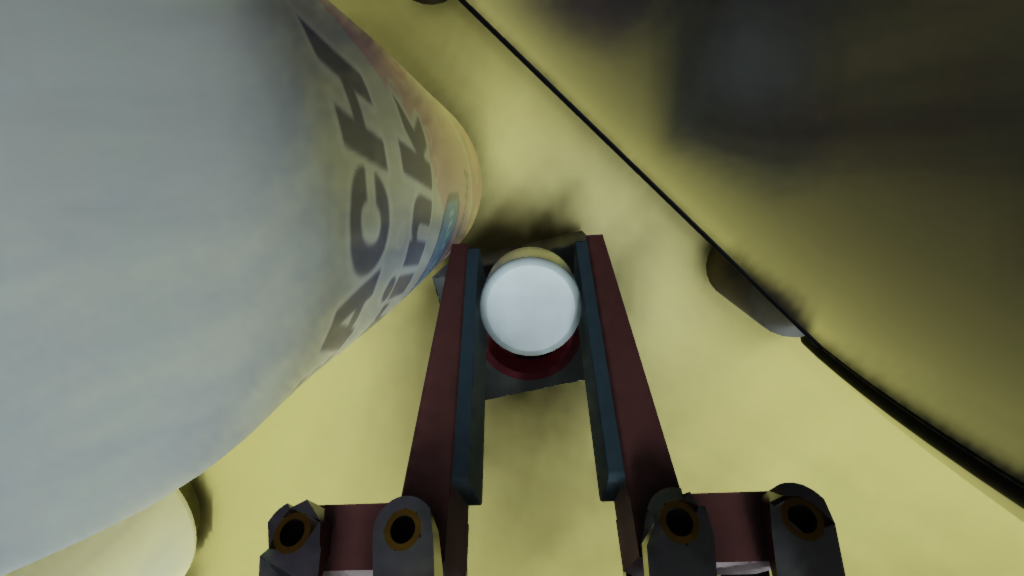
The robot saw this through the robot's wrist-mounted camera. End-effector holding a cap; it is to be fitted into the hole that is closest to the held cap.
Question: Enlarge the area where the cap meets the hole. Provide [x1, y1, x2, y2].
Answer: [380, 100, 730, 450]
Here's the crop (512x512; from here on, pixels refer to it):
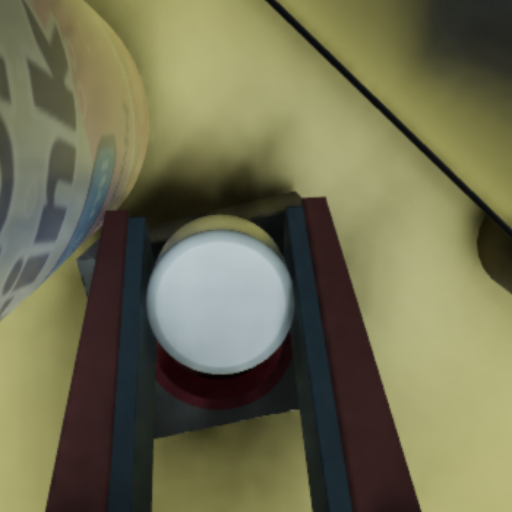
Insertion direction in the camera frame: [0.05, -0.23, 0.97]
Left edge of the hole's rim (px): [151, 335]
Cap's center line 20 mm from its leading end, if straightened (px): [219, 309]
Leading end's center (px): [220, 280]
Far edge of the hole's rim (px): [214, 399]

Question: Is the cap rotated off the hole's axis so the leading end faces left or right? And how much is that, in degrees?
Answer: 0 degrees
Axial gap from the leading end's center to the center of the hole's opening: 18 mm
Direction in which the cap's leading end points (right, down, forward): [0.04, -0.20, 0.98]
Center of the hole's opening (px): [217, 338]
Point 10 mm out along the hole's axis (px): [216, 353]
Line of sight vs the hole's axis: 19 degrees
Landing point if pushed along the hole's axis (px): [220, 261]

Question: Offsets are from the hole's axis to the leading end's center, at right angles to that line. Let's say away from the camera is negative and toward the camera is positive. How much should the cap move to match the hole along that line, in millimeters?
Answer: -18 mm

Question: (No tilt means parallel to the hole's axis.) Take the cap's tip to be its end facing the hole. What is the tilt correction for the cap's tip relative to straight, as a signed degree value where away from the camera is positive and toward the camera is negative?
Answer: -2°

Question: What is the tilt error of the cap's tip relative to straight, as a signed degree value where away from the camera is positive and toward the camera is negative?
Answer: +2°
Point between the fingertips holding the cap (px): [217, 250]
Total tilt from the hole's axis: 2 degrees
